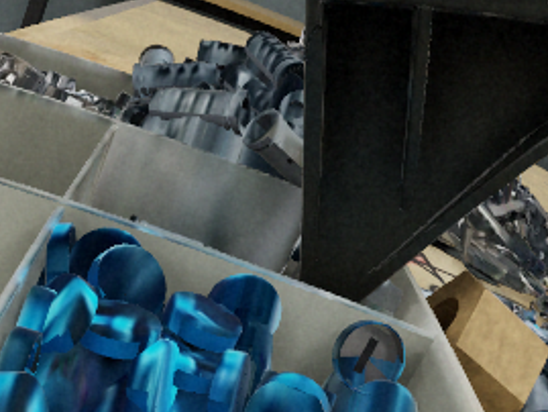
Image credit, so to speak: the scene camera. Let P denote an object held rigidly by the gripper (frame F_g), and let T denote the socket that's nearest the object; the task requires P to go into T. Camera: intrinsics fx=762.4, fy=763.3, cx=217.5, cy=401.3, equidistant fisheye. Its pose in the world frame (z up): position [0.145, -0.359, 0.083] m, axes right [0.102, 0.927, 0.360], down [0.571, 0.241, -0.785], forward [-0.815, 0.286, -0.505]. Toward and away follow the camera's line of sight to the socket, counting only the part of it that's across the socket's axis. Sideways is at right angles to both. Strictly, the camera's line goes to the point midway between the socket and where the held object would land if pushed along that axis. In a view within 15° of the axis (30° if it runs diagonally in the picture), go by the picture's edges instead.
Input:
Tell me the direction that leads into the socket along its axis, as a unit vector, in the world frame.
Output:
[0.18, 0.95, -0.28]
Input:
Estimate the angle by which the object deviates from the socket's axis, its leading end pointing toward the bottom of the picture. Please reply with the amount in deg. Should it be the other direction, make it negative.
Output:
-10
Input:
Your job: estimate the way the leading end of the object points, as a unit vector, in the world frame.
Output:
[0.31, 0.95, -0.07]
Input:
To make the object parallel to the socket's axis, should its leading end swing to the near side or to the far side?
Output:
far side
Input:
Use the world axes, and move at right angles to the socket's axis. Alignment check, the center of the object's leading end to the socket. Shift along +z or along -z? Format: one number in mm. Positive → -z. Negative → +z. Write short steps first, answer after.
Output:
Move toward the bottom of the picture ≈ -5.6 mm, along [0.17, -0.30, -0.94]
Move to the far side ≈ -1.9 mm, along [-0.97, 0.12, -0.21]
z: -5.6 × -0.94 + -1.9 × -0.21 = 5.7 mm
=> -5.7
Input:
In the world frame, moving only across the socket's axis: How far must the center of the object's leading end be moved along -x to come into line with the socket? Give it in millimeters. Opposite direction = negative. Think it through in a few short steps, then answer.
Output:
Move toward the bottom of the picture ≈ -5.6 mm, along [0.17, -0.30, -0.94]
Move to the far side ≈ -1.9 mm, along [-0.97, 0.12, -0.21]
x: -5.6 × 0.17 + -1.9 × -0.97 = 0.9 mm
=> -0.9
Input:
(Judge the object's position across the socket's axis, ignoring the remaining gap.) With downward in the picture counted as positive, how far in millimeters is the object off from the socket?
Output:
+5.6 mm
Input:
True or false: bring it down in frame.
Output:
False
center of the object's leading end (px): (392, 309)
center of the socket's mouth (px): (438, 320)
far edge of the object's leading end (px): (389, 306)
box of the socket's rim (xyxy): [417, 297, 459, 344]
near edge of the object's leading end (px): (395, 313)
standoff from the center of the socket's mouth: 11.3 mm
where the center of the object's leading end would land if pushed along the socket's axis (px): (422, 334)
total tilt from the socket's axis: 14 degrees
